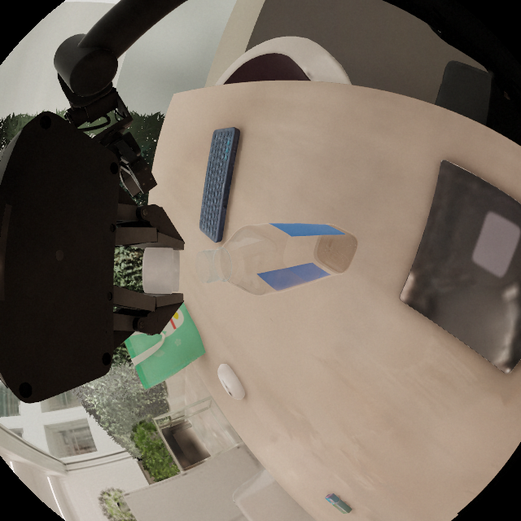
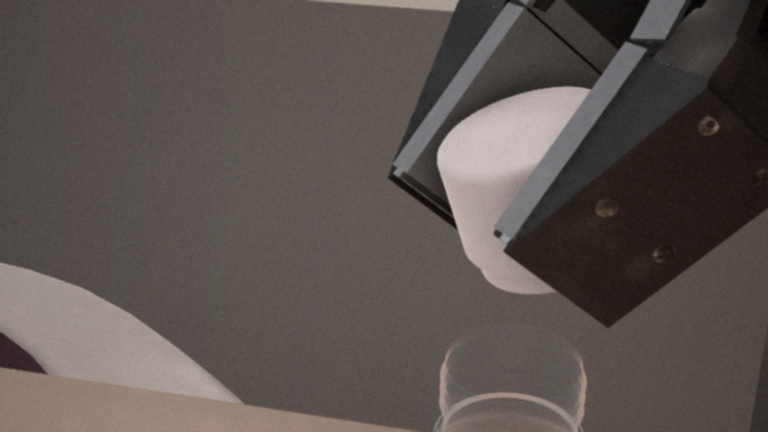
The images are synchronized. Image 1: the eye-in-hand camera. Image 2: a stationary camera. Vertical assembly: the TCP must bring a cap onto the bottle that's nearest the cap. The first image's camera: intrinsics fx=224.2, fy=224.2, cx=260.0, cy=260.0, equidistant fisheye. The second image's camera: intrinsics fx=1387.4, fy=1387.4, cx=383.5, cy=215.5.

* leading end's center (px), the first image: (178,271)
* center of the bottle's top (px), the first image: (204,266)
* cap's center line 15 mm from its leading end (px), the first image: (157,270)
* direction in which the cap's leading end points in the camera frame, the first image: [0.92, 0.04, 0.40]
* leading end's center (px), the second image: (560,247)
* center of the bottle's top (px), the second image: (513,371)
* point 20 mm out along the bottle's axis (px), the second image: (519,279)
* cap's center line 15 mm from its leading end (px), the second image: (538,175)
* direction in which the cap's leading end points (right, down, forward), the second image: [0.31, 0.84, 0.44]
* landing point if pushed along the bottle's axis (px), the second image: (551,361)
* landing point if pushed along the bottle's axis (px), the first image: (208,266)
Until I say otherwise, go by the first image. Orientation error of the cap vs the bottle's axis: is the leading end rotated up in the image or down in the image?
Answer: down
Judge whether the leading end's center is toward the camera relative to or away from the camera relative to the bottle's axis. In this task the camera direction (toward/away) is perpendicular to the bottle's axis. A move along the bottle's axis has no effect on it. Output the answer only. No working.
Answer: toward
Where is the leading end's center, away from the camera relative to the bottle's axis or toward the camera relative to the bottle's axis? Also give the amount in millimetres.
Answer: 8.0 mm toward
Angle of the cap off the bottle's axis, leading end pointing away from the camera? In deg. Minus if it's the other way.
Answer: -16.1
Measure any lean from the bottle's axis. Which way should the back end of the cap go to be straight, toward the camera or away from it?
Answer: Toward the camera, by 16.1°.
